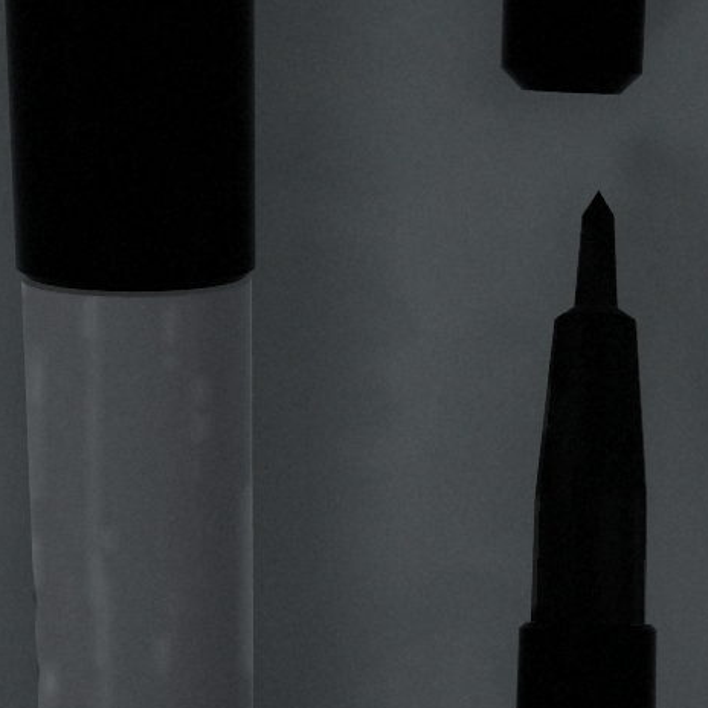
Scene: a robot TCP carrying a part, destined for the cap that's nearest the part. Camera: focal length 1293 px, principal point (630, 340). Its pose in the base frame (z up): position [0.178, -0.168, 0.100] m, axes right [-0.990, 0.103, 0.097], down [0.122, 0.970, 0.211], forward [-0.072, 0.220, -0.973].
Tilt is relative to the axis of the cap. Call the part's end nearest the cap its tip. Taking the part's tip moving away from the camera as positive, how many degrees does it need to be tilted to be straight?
-24°
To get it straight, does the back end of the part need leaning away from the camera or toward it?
Away from the camera
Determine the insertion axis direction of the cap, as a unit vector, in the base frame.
[-0.15, -0.99, 0.00]
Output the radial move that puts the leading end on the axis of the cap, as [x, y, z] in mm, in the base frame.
[2.4, -0.4, 1.7]
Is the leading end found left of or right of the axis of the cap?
Right
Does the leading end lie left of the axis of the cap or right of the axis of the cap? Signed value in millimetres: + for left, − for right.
-2.3
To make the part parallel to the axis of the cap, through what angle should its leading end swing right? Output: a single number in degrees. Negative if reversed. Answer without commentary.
1
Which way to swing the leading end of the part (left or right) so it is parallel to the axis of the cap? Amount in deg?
1° right
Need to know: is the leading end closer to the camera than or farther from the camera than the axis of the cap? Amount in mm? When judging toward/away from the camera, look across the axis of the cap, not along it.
Unclear from this view: probably between 8.0 mm closer and 12.0 mm farther. I'd look again from closer, or from another side.
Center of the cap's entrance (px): (571, 91)
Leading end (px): (598, 190)
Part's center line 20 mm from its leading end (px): (592, 458)
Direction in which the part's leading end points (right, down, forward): [0.02, -0.98, 0.21]
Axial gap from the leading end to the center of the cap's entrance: 7.2 mm
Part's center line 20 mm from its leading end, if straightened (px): (587, 448)
